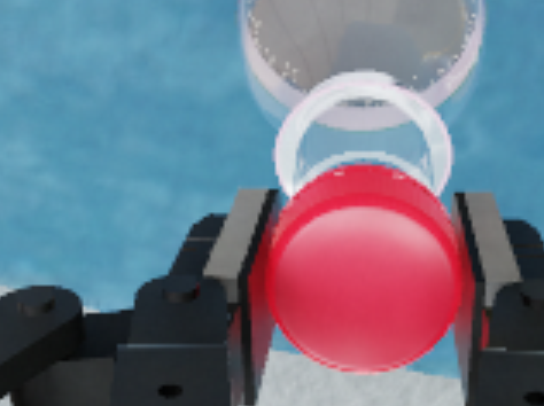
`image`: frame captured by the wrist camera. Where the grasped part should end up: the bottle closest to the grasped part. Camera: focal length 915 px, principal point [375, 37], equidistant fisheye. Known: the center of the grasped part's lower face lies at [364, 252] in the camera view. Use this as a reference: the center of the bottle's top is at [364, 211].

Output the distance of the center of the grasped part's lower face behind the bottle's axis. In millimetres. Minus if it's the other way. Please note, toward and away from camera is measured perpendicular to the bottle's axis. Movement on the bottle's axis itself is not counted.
3.1

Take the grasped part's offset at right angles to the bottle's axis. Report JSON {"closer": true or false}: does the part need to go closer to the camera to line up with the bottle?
{"closer": true}

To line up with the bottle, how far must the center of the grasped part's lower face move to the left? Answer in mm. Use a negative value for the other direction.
0.0

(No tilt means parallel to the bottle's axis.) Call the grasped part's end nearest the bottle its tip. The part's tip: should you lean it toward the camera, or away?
toward

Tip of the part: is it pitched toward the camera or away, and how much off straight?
Away, 18°

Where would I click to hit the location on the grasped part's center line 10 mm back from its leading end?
[364, 274]

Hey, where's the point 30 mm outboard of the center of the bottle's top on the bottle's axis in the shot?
[365, 331]

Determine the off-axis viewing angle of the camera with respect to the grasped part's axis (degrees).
20 degrees

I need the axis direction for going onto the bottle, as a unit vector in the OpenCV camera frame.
[-0.02, -0.42, 0.91]

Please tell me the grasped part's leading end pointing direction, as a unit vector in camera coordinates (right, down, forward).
[-0.01, -0.12, 0.99]

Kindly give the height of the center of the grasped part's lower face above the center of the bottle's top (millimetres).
7.3 mm

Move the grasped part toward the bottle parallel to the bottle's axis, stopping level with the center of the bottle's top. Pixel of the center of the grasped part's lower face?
[364, 226]

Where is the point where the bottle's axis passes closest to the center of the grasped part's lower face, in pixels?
[364, 237]

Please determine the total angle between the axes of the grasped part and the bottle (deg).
18 degrees
